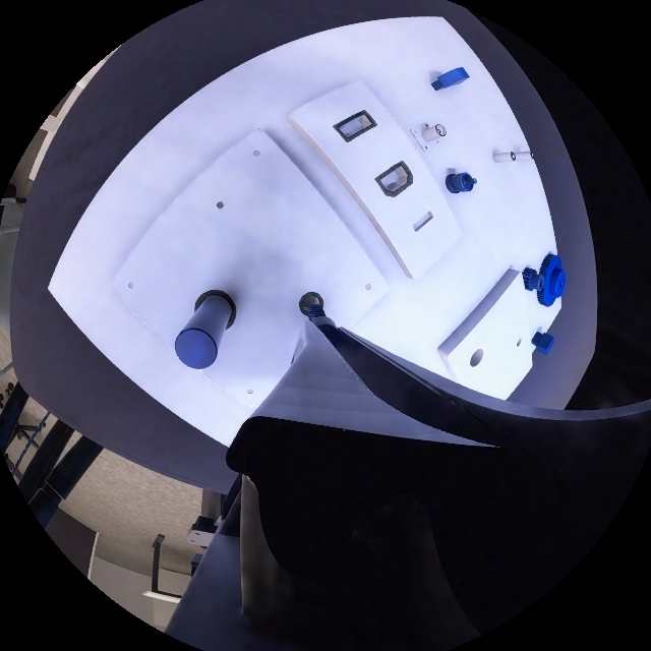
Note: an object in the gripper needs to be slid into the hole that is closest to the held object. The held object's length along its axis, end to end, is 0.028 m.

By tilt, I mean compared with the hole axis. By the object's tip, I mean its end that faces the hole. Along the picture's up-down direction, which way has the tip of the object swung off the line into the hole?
Upward

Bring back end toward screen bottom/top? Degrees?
Toward screen top, 4°

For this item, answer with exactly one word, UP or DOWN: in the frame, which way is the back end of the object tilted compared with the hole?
DOWN

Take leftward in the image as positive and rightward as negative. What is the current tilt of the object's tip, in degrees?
-5°

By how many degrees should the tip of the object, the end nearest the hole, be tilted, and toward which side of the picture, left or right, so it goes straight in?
5° to the left

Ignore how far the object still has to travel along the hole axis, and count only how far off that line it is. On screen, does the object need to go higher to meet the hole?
Yes
